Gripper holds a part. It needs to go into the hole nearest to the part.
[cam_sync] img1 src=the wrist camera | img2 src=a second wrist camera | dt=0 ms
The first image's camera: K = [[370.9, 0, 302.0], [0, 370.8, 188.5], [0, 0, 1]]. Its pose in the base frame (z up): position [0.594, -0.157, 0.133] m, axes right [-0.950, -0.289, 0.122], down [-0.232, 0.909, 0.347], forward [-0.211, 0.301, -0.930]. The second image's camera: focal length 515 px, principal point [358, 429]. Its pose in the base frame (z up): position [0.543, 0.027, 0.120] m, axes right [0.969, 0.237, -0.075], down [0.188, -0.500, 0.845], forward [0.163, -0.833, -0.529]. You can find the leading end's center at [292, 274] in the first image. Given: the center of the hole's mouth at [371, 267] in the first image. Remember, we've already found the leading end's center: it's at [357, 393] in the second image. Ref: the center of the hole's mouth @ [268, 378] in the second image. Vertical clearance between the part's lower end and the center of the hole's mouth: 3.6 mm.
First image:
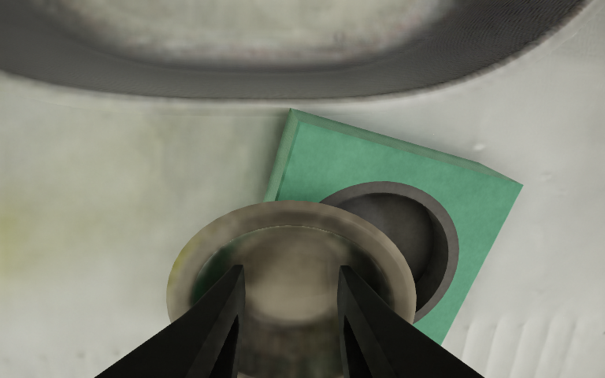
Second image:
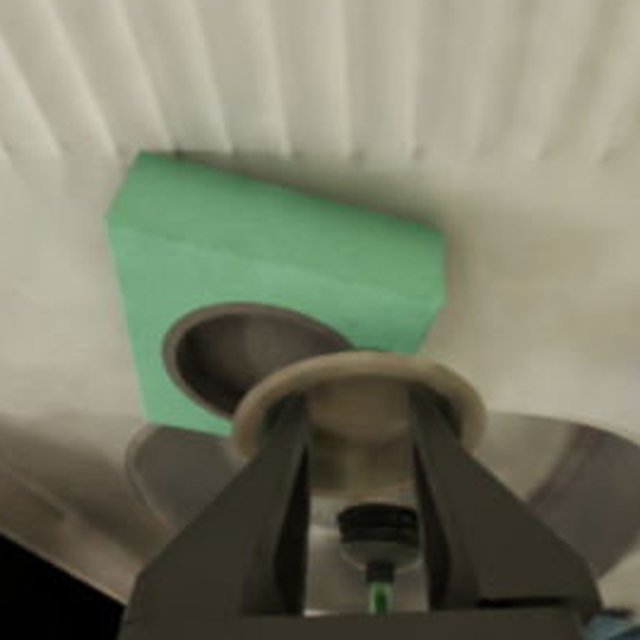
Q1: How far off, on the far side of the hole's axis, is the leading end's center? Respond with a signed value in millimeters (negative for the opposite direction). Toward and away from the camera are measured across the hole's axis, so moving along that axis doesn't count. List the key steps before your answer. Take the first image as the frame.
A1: The first image: leading end at [292, 274], hole at [371, 267]
The second image: leading end at [357, 393], hole at [268, 378]
Let g be the gap along the axis, d the offset away from the first image's camera, and s the offset to the right in the first image
s ≈ -25.4 mm
In the first image it looks -9.3 mm out along the axis: 0.6 g + 0.79 d + 0.13 s = -9.3
In the second image it looks -1.4 mm out along the axis: 0.81 g - 0.47 d + 0.36 s = -1.4
Solving: g = 3.6 mm, d = -10.3 mm
Answer: -10.3
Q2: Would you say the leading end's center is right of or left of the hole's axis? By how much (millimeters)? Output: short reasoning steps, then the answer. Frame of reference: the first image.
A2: Leading end at [292, 274], hole at [371, 267]
Gap along the axis ≈ 3.6 mm
Pushed straight in, it lands at [291, 268]
Its miss has a component of 75.5 px left
Scale that way ≈ 2.98 px/mm
Offset = 75.5 / 2.98 = 25.3 mm
Answer: Left, 25.3 mm
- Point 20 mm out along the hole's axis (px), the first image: [392, 304]
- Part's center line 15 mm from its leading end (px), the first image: [291, 307]
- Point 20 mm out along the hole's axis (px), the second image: [256, 434]
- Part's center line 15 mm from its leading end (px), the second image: [359, 434]
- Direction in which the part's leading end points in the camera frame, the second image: [-0.05, -0.81, 0.59]
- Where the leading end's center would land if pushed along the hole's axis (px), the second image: [358, 383]
